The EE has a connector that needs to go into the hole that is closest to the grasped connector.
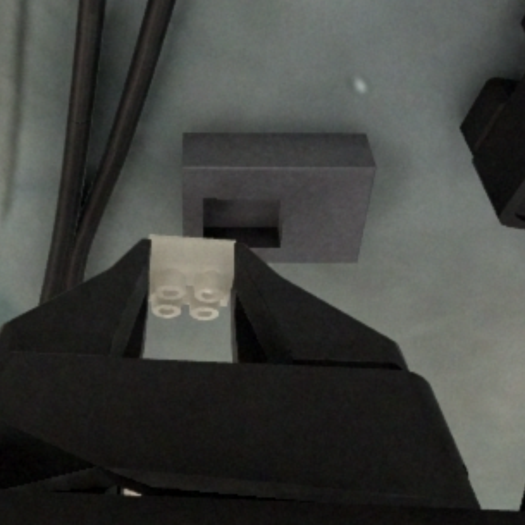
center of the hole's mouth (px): x=243, y=224
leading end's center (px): x=188, y=253
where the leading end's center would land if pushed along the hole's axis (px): x=189, y=204
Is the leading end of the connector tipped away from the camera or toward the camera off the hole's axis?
toward
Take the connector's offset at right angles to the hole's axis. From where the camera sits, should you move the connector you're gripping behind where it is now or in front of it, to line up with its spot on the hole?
Behind
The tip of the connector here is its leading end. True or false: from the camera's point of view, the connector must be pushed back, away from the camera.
True
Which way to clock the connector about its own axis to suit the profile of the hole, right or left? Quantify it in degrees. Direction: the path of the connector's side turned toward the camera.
7° left
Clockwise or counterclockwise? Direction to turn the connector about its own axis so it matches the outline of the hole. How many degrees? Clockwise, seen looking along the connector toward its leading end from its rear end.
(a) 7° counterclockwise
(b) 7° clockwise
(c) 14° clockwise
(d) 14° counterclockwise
a
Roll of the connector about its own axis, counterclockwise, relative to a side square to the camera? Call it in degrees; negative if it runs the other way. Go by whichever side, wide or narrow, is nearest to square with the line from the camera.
-6
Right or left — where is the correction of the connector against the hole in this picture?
Right
